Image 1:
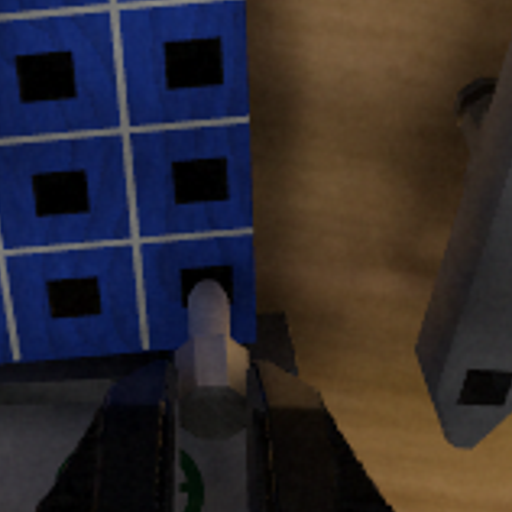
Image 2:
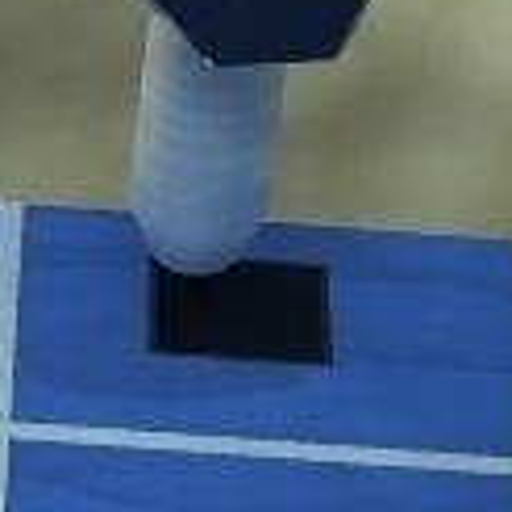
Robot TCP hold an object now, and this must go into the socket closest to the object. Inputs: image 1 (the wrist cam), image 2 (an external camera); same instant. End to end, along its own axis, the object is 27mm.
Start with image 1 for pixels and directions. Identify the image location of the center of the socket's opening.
(206, 286)
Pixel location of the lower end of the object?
(207, 287)
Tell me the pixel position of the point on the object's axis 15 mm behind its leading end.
(210, 356)
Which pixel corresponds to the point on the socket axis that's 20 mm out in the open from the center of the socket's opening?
(220, 376)
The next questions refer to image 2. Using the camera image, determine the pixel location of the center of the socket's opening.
(239, 308)
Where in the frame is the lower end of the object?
(192, 251)
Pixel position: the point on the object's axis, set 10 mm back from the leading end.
(214, 72)
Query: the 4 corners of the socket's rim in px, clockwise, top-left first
(155, 256), (320, 268), (325, 363), (155, 350)
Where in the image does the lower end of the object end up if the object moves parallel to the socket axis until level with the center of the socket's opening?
(186, 306)
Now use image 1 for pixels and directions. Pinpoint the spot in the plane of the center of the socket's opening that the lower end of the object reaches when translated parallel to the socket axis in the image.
(205, 275)
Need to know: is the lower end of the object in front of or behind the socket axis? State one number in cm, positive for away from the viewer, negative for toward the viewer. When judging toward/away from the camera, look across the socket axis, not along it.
-0.2
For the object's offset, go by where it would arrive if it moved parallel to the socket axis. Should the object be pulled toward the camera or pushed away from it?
pushed
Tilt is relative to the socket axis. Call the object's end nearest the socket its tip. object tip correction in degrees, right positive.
-4
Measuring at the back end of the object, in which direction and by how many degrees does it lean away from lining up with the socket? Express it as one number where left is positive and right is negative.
+4°
